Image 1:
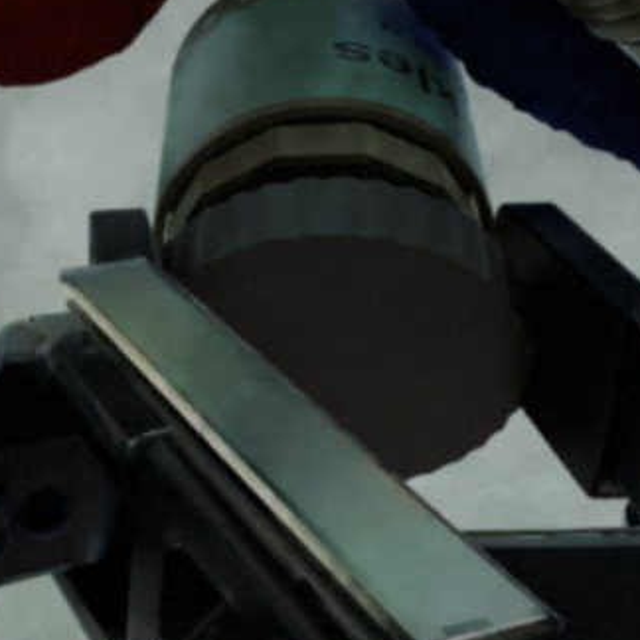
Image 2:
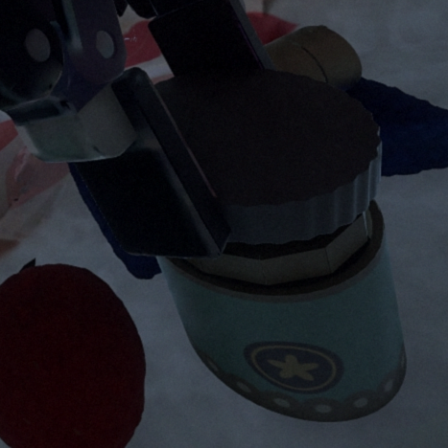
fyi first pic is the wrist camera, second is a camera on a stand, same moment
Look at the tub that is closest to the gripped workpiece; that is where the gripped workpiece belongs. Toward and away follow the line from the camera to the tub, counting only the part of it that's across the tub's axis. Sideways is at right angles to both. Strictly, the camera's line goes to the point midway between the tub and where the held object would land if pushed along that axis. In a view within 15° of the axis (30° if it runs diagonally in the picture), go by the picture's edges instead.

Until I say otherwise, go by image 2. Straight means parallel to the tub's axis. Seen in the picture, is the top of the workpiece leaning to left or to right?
right
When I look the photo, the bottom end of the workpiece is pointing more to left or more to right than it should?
left
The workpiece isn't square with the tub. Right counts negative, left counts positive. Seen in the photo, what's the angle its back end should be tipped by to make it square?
5°
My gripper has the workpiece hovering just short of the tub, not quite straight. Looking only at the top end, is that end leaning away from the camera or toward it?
Toward the camera.
